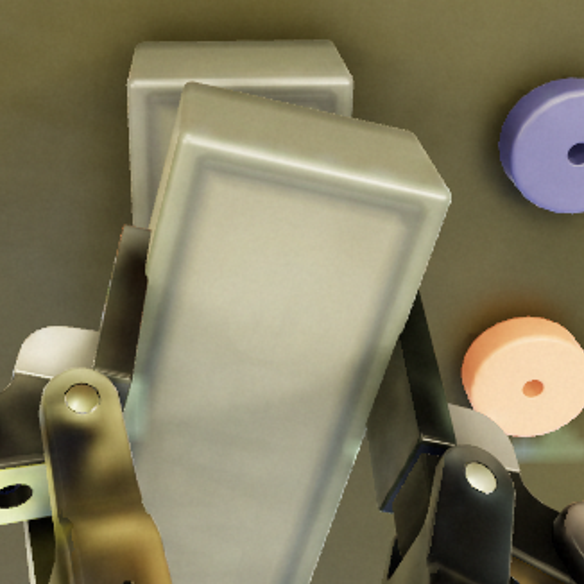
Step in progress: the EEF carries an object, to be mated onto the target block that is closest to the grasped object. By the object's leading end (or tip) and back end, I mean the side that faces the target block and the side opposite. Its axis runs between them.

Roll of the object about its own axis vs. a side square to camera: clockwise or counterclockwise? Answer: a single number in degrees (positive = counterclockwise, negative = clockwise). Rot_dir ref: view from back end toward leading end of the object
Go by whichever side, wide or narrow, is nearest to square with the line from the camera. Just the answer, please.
-16

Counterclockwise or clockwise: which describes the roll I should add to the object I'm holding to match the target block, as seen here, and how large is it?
Counterclockwise, 14°.

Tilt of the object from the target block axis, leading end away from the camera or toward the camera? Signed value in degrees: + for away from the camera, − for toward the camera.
1

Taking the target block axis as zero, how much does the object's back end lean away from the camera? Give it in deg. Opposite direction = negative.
-1

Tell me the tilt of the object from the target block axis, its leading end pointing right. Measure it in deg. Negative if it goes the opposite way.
1

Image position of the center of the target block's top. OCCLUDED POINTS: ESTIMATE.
[239, 320]

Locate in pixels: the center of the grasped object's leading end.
[229, 348]

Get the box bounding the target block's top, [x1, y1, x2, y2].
[125, 76, 356, 520]

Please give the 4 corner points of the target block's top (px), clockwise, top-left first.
[125, 79], [356, 76], [332, 516], [144, 520]

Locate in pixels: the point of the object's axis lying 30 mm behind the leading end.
[232, 443]

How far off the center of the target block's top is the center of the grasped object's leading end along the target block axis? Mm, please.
9.5 mm

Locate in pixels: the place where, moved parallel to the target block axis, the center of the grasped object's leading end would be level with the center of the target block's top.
[228, 323]

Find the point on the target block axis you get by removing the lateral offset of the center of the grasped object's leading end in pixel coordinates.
[241, 345]
